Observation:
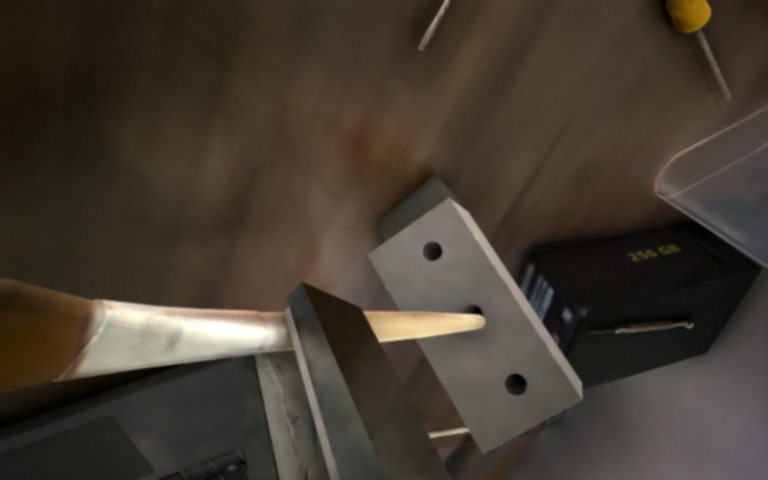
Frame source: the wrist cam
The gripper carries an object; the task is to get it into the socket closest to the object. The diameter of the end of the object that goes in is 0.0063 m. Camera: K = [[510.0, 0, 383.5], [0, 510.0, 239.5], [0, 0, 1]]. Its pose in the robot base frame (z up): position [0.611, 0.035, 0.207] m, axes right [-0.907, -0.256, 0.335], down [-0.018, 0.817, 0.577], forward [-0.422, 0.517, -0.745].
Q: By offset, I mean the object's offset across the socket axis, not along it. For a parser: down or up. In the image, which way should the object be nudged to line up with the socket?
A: up
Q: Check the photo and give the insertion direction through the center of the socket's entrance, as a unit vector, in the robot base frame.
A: [-0.72, 0.47, -0.51]
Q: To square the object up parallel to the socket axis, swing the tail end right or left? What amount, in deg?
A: 8 degrees right
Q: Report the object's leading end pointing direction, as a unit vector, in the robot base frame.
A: [-0.80, 0.43, -0.42]
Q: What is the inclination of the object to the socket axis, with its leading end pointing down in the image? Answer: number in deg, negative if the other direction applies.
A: 2
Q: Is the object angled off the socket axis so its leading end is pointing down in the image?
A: yes
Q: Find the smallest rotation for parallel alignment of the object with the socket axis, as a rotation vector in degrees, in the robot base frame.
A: [-1, -6, -4]
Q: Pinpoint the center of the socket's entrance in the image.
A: (472, 315)
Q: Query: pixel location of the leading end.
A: (480, 321)
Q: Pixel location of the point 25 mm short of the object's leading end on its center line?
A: (458, 322)
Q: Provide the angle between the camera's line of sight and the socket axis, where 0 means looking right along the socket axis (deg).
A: 11
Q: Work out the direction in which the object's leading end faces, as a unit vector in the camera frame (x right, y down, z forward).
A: [0.47, 0.12, 0.87]
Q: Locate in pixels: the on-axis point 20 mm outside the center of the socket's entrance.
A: (461, 316)
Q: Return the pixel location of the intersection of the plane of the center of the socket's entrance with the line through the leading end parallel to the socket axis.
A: (483, 320)
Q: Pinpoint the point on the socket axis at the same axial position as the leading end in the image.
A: (469, 315)
